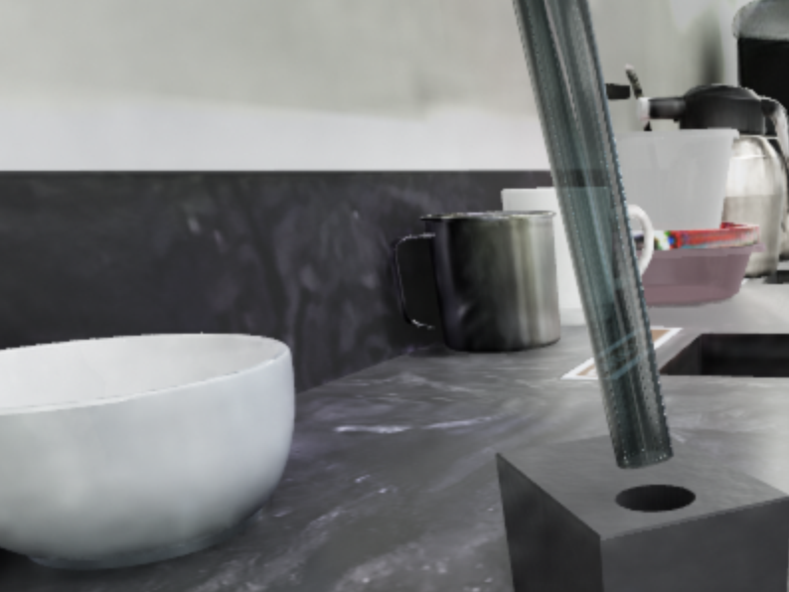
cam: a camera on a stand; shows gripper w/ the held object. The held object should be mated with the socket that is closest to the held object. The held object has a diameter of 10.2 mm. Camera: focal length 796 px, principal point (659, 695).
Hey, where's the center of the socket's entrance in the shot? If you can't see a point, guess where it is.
(655, 497)
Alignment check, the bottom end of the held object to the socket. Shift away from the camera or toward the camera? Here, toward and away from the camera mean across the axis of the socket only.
Toward
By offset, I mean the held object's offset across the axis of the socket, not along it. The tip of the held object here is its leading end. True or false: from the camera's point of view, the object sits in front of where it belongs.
False
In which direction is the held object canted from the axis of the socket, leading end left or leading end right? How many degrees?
Right, 10 deg
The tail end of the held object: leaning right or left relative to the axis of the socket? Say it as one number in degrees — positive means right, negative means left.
-10
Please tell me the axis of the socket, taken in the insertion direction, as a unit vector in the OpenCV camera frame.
[0.03, 0.84, 0.55]
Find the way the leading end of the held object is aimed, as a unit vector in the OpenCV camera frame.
[0.20, 0.84, 0.51]
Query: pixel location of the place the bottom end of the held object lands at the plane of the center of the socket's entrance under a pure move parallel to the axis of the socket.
(646, 493)
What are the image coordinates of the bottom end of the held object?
(645, 459)
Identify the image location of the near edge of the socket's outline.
(655, 511)
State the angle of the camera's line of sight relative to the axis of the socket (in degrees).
71 deg
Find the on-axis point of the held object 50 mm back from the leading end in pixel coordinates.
(574, 115)
